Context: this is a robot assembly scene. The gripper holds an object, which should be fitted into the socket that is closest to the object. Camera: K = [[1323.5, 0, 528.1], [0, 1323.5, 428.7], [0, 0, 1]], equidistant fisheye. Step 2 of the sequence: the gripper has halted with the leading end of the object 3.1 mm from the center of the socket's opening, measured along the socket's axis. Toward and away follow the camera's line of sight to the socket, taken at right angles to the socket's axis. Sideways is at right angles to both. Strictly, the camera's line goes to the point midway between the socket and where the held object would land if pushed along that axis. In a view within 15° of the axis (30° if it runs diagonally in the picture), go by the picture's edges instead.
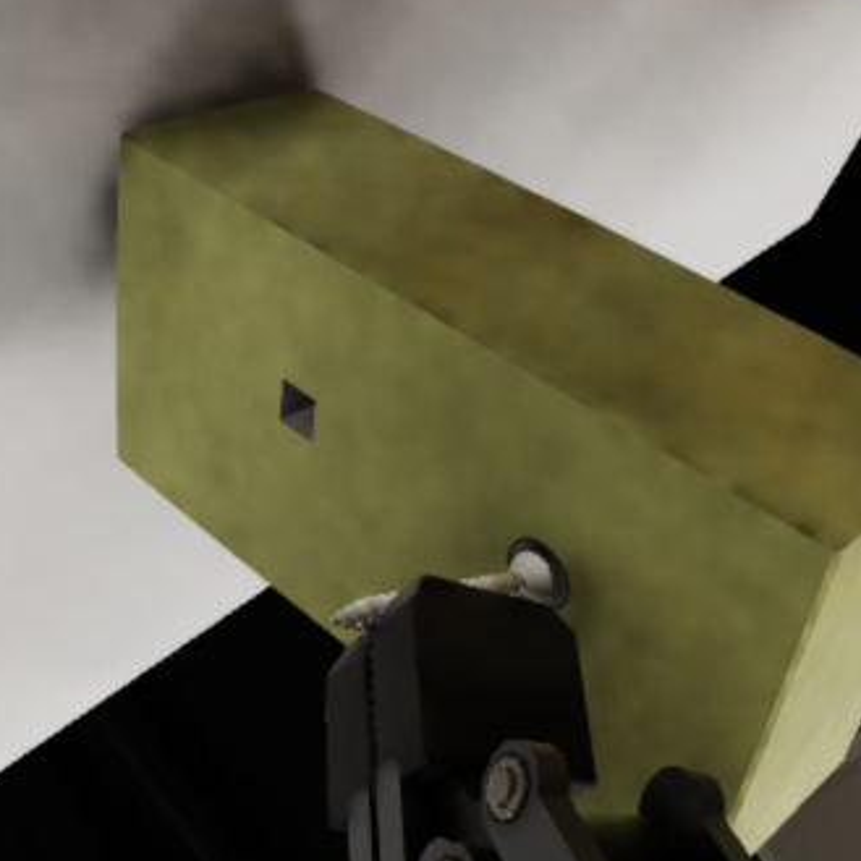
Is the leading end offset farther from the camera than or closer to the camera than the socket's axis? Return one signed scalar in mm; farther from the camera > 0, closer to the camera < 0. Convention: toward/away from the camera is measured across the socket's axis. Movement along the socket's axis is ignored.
-2
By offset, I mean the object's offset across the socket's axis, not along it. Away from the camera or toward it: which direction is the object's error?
Toward the camera.
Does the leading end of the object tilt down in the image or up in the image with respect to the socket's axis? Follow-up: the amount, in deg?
down, 15 deg
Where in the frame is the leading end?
(533, 583)
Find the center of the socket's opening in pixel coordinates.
(537, 574)
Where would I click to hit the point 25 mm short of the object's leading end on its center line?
(334, 620)
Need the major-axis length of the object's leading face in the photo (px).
65 px
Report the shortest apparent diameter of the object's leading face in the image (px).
44 px
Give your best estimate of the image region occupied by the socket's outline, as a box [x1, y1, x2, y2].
[509, 540, 566, 608]
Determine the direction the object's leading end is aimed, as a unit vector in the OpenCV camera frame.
[0.72, -0.06, 0.69]
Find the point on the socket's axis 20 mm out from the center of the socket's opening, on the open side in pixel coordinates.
(404, 657)
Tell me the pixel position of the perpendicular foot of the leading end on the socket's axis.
(518, 586)
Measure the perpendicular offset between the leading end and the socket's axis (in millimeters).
2 mm
